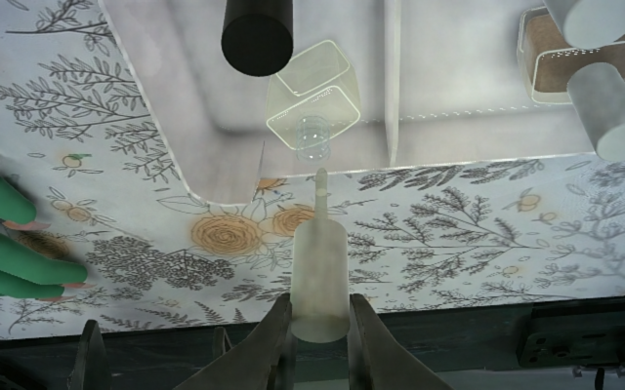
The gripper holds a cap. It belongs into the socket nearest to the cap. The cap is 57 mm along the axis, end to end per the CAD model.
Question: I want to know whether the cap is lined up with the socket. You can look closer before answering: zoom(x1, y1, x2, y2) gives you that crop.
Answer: zoom(220, 110, 360, 250)
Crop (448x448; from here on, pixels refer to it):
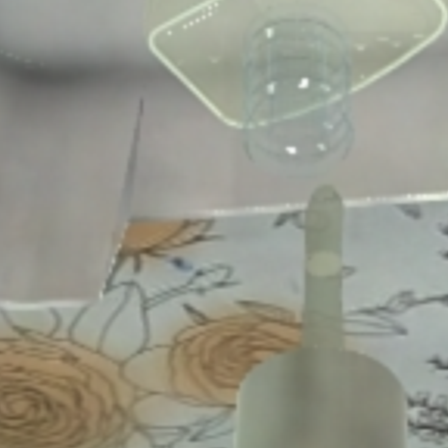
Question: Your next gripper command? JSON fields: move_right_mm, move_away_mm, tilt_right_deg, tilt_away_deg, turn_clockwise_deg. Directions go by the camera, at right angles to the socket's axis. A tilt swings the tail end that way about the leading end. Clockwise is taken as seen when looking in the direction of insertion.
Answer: {"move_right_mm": -2.7, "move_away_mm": -2.7, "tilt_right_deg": 1, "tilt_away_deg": 4, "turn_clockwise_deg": 0}
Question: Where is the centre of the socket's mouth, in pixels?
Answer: (297, 145)
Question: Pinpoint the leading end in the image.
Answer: (324, 192)
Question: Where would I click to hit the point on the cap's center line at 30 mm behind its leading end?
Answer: (321, 426)
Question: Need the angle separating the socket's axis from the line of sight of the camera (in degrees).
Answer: 46 degrees
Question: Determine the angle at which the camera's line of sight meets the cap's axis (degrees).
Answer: 44 degrees
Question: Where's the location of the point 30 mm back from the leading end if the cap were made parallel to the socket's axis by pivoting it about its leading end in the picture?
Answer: (329, 439)
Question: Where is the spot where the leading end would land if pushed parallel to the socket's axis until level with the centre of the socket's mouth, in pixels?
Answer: (323, 163)
